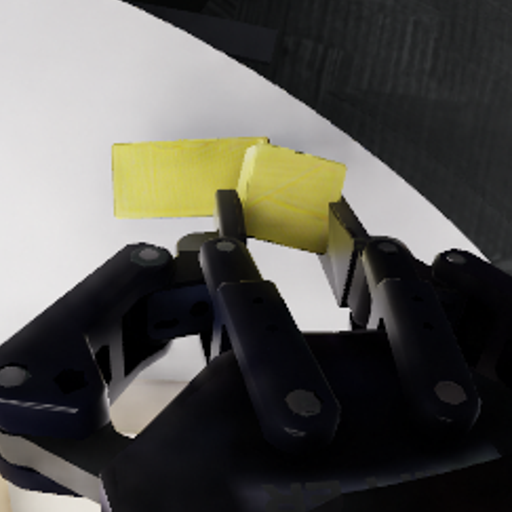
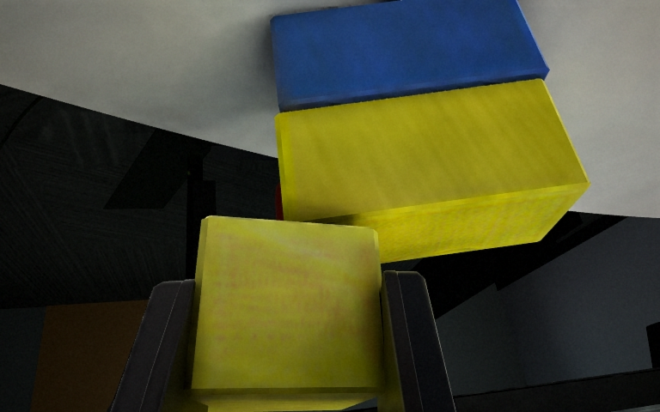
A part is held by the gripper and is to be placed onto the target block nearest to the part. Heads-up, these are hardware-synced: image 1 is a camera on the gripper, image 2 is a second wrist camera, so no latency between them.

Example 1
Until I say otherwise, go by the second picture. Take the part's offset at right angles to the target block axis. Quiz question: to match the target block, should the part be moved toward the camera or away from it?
Away from it

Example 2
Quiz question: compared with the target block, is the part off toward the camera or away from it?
Toward it

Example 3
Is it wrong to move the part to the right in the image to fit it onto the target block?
No

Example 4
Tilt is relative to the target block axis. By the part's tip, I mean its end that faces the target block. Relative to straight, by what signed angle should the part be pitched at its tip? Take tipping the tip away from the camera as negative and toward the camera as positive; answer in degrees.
+1.5°

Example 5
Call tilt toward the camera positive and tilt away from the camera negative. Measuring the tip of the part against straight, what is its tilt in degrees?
-1.5°

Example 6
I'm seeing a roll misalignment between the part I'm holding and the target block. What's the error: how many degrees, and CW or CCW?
16.3° CW

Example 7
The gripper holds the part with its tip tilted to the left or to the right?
The tip is tilted to the right.

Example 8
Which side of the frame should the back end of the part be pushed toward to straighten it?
Right

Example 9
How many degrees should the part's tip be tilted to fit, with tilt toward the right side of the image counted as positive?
-5.1°

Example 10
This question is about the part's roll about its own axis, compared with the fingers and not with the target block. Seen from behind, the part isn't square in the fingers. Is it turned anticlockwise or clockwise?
clockwise

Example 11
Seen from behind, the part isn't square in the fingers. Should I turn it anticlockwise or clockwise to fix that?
anticlockwise

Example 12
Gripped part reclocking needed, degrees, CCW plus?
+11.9°
